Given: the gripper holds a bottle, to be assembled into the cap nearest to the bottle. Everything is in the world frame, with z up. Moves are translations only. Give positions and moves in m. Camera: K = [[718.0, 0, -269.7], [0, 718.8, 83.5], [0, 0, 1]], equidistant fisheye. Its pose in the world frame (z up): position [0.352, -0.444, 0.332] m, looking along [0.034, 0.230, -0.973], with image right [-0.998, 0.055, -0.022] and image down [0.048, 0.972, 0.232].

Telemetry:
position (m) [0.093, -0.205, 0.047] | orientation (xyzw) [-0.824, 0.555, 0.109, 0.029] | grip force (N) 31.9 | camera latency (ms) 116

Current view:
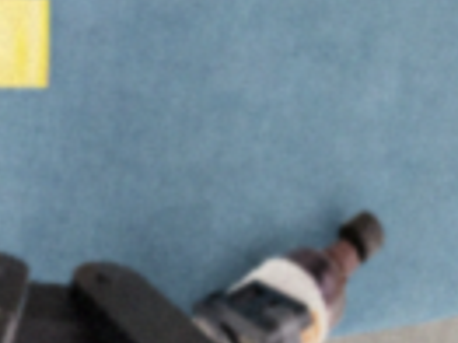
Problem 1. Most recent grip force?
31.9 N
